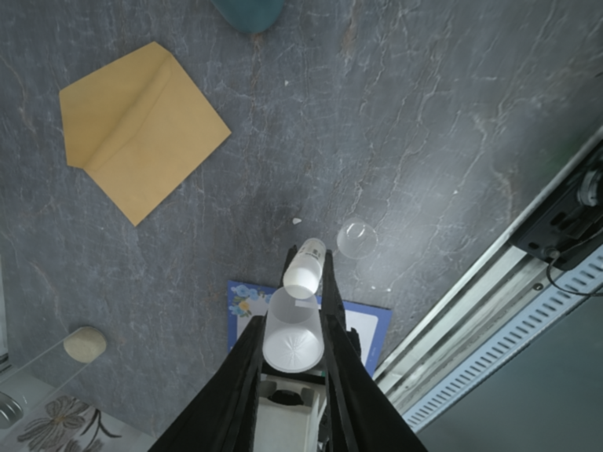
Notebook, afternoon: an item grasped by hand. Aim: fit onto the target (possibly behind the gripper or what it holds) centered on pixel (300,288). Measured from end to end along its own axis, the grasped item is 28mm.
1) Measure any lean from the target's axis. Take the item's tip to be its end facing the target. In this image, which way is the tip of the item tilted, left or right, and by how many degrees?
Left, 11 degrees
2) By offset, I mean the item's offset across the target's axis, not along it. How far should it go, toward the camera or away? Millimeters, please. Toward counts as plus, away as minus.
-5.3 mm
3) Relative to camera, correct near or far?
Far
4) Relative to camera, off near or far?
Near
